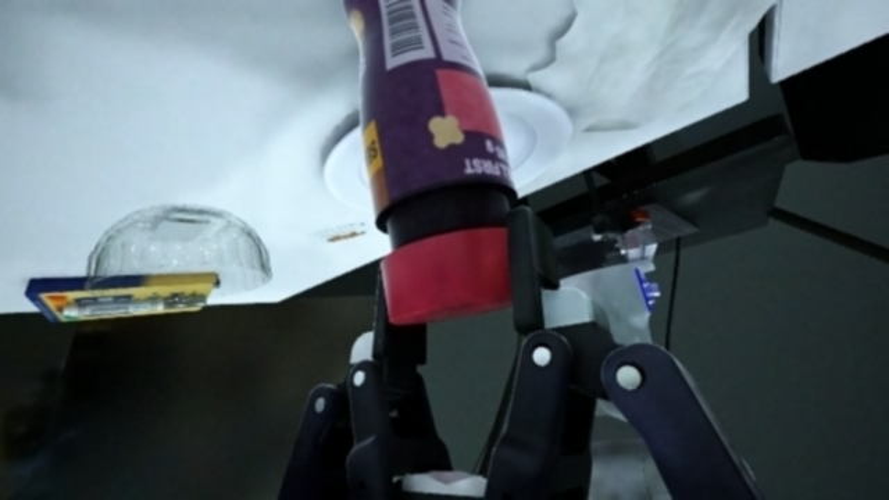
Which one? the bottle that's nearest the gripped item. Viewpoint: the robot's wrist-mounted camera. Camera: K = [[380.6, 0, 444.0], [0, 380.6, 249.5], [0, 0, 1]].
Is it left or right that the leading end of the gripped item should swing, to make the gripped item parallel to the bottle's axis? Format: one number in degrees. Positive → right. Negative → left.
-0.8
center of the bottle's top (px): (453, 245)
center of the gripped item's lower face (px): (453, 252)
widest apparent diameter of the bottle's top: 125 px
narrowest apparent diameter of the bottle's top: 31 px
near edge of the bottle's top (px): (450, 227)
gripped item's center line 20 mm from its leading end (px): (465, 311)
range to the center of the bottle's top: 12.9 cm
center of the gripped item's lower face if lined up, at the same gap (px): (455, 252)
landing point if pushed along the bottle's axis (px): (452, 245)
